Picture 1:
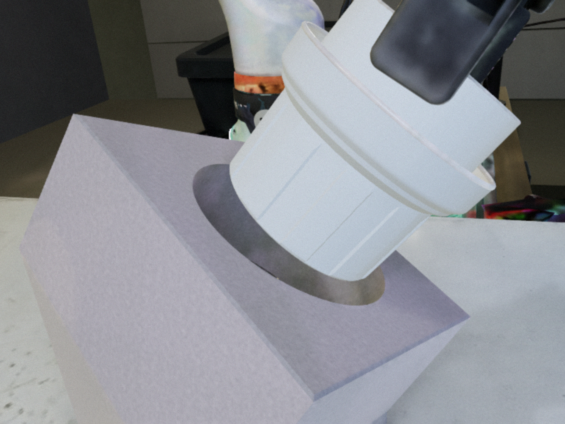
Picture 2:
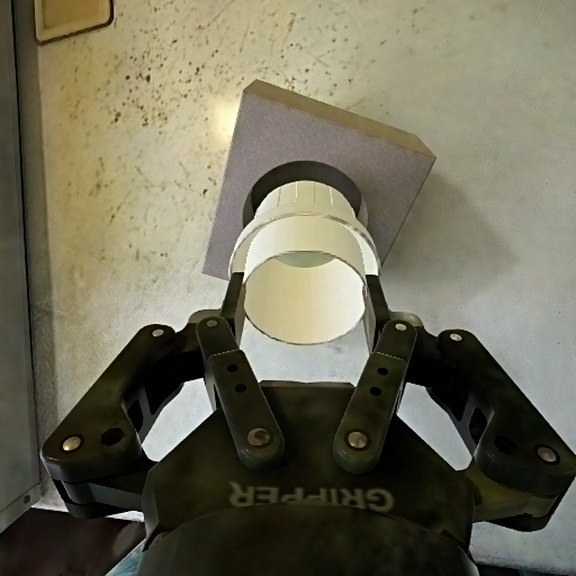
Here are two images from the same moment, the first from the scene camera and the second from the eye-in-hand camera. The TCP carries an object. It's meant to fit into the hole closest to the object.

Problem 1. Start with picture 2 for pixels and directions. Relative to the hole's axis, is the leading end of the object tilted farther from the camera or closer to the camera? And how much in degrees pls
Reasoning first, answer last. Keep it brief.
If it were straight, the object would be seen about 24° from end-on
It's seen about 32° from end-on
Its rear end leans 32 - 24 = 8° farther from the camera, so its leading end points closer to the camera
=> Closer, 8 degrees
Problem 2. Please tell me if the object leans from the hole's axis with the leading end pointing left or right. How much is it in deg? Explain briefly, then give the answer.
Leading end at (304, 226)
50 mm back along its center line: (304, 282)
If it were straight, that would be at (302, 270)
The difference has a component of 2.8 px right
At about 2.11 px/mm, that's 2.8 / 2.11 = 1.3 mm
Its rear end leans asin(1.3 / 50) = 1° that way, so its leading end points left
=> Left, 1 degree
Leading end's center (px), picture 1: (300, 215)
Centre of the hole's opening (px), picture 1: (292, 227)
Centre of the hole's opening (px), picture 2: (304, 223)
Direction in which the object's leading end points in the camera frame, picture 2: [0.04, -0.64, 0.76]
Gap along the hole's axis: 4.7 mm
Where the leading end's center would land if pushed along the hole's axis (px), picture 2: (305, 223)
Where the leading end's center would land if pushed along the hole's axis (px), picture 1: (293, 226)
